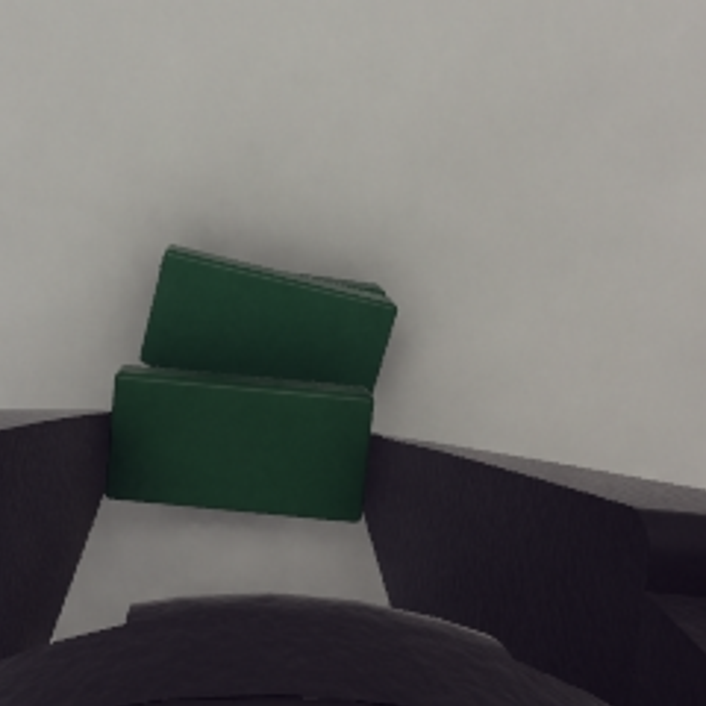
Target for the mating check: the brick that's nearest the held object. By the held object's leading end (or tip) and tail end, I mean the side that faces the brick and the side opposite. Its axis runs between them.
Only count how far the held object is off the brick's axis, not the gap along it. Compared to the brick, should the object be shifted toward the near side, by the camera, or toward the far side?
Toward the near side, 15.0 mm.
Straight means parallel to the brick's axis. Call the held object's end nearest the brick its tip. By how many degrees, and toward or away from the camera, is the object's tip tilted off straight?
6 degrees, away from the camera.
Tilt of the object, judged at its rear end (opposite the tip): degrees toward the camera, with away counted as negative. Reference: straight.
6°
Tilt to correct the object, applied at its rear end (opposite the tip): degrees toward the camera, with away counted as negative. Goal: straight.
-6°
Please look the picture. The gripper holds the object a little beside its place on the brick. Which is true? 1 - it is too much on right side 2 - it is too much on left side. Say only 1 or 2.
2
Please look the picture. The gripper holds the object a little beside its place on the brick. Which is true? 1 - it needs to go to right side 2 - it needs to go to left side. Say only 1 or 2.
1
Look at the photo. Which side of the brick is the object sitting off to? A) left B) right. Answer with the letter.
A
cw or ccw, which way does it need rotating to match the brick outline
cw
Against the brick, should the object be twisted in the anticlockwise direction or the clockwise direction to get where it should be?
clockwise
